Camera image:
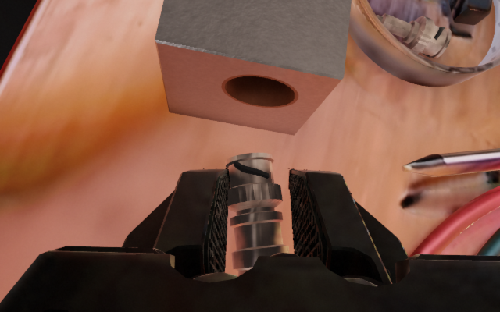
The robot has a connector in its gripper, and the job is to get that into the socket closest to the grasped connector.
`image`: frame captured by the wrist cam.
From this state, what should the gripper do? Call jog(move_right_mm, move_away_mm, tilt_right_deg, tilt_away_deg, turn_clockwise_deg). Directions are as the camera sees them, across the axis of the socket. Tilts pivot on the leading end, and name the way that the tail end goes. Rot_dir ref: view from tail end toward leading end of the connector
jog(0.0, 0.7, -15, 1, 0)
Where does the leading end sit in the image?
(249, 159)
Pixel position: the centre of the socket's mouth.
(259, 92)
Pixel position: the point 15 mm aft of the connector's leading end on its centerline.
(255, 215)
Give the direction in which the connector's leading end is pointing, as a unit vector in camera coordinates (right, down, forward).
[-0.11, -0.96, 0.26]
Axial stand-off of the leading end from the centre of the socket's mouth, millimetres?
19.9 mm
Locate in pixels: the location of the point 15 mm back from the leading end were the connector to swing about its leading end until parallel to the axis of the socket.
(240, 215)
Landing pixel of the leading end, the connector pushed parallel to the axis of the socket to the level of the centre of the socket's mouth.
(259, 91)
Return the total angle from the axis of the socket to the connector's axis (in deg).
15 degrees
